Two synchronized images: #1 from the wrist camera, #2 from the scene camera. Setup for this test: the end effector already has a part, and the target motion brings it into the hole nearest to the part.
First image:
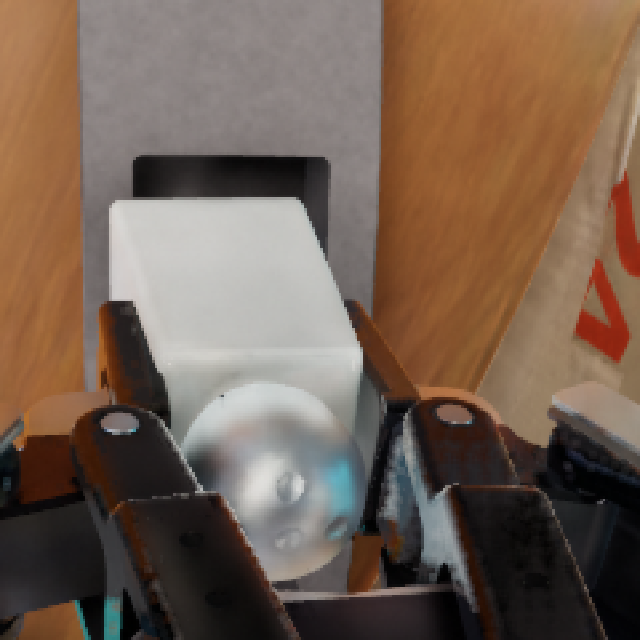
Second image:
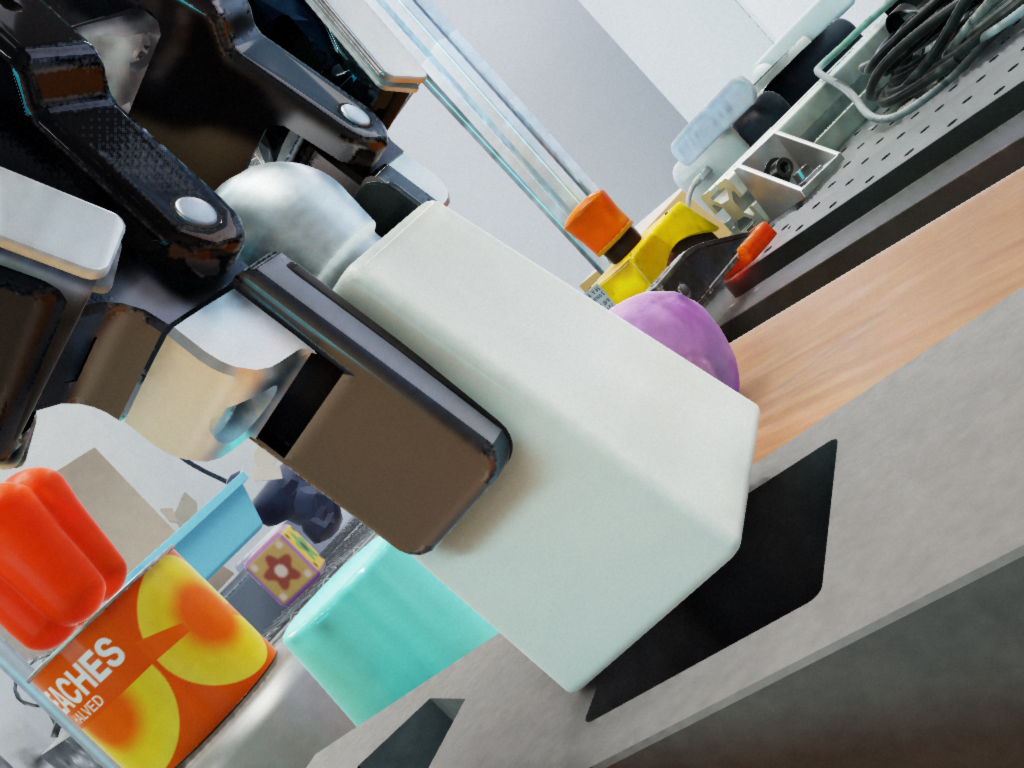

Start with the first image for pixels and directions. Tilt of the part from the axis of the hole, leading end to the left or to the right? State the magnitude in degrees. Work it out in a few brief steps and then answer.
Leading end at (204, 286)
50 mm back along its center line: (250, 421)
If it were straight, that would be at (231, 371)
The difference has a component of 22.9 px to the right
At about 6.85 px/mm, that's 22.9 / 6.85 = 3.3 mm
Its back end leans asin(3.3 / 50) = 4° that way, so its leading end points to the left
So: 4° left

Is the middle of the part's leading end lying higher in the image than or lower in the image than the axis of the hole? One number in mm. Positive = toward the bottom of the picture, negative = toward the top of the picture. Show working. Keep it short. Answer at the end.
Leading end at (204, 286), hole at (231, 252)
Gap along the axis ≈ 4.3 mm
Pushed straight in, it lands at (202, 280)
Its miss has a component of 28.8 px toward the bottom of the picture
Scale that way ≈ 5.12 px/mm
Offset = 28.8 / 5.12 = 5.6 mm
So: +5.6

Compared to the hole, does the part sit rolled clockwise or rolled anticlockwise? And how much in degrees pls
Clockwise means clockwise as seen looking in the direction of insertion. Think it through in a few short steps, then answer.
Across its leading end, its midline runs from (110, 288) to (295, 284)
Matched to the hole, that would run from (110, 288) to (295, 284)
So it's rolled about 0°
So: 0°

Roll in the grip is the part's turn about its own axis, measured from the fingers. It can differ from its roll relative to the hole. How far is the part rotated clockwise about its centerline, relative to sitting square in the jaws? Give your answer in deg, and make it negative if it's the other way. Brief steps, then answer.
Across its leading end, its midline runs from (110, 288) to (295, 284)
Square in the fingers, that would run from (110, 286) to (295, 286)
So it's rolled about 1° anticlockwise
So: -1

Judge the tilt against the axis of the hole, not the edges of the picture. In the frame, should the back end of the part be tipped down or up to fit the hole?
up

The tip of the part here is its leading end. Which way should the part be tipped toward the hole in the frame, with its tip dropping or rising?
dropping

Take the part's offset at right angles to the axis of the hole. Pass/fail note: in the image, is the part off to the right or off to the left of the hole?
Off to the left

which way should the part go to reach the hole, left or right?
right
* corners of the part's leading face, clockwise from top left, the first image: (109, 198), (301, 196), (289, 367), (110, 372)
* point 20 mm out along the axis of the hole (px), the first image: (243, 277)
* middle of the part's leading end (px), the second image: (672, 547)
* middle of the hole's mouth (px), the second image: (716, 574)
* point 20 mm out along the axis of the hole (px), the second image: (613, 466)
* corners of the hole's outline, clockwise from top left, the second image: (645, 559), (838, 435), (821, 595), (582, 726)
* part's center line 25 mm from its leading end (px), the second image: (529, 441)
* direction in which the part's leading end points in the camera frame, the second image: [0.80, 0.60, 0.06]
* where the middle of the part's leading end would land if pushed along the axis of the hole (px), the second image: (692, 569)

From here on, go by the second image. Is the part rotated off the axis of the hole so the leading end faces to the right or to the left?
right
